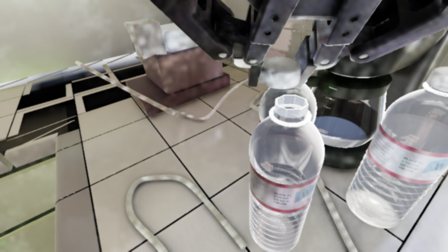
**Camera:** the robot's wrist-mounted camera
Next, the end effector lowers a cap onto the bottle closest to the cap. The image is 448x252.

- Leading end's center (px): (277, 78)
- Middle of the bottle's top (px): (291, 101)
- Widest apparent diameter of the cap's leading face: 42 px
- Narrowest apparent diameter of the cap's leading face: 19 px
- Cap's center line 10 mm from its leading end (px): (280, 66)
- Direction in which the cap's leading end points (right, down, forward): [0.01, 0.75, 0.67]
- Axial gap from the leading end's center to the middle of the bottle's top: 15 mm
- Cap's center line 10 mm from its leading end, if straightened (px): (279, 65)
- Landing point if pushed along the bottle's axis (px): (276, 97)
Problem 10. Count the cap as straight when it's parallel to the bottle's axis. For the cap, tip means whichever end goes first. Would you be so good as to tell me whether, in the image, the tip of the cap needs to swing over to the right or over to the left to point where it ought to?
It needs to swing 5° over to the right.
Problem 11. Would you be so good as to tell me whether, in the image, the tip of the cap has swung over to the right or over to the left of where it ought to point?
It has swung 5° over to the left.
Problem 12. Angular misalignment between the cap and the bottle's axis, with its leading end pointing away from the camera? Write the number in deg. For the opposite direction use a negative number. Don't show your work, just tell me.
4
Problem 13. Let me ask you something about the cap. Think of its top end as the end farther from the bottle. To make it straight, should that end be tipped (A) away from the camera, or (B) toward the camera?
A
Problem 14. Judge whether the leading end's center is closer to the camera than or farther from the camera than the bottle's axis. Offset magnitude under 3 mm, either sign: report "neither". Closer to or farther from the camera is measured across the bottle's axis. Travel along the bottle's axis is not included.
Farther
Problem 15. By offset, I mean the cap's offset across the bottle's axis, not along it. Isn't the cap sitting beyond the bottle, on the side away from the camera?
Yes
